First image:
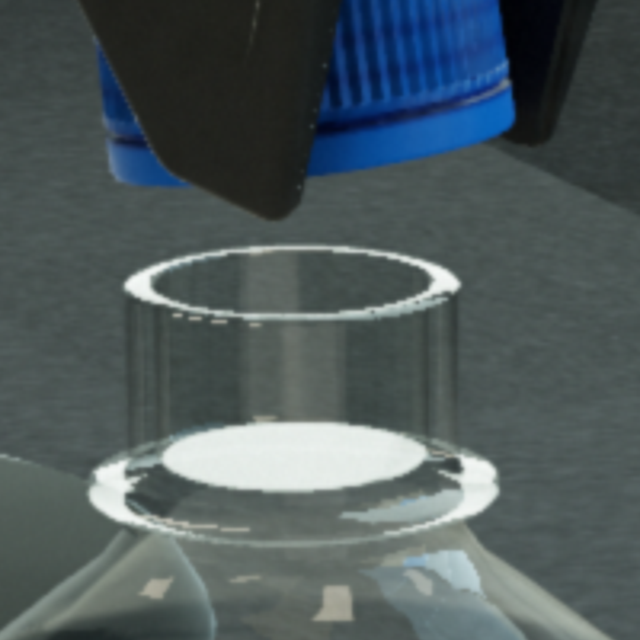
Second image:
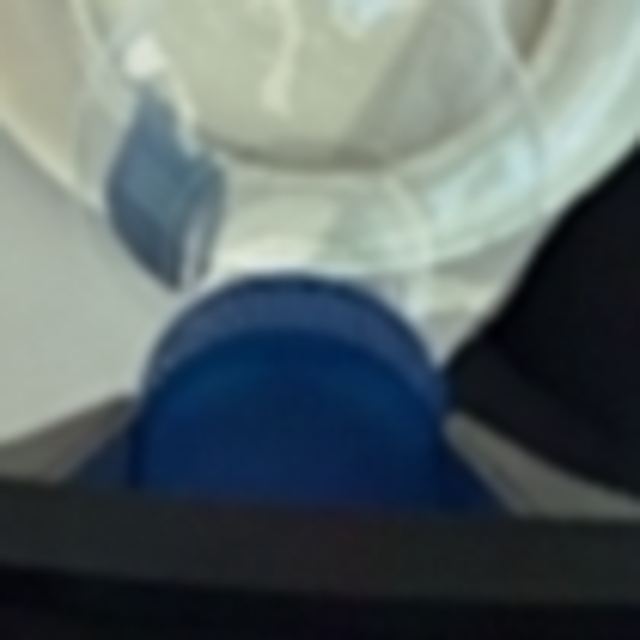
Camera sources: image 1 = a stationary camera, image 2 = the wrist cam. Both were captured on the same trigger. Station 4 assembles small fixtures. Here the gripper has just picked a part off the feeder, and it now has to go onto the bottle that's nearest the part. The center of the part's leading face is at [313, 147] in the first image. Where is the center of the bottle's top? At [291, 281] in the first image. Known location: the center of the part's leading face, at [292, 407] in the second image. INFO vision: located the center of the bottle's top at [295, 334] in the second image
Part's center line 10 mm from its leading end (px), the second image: [287, 452]
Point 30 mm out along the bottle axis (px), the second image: [283, 501]
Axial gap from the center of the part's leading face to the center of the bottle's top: 11.1 mm
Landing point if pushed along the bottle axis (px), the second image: [296, 351]
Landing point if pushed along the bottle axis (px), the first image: [314, 284]

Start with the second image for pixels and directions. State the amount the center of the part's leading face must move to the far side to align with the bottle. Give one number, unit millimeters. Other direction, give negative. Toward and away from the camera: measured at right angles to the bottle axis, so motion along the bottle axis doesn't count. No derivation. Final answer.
-2.2

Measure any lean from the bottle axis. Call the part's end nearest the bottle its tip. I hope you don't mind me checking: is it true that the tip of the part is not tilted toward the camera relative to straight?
Yes
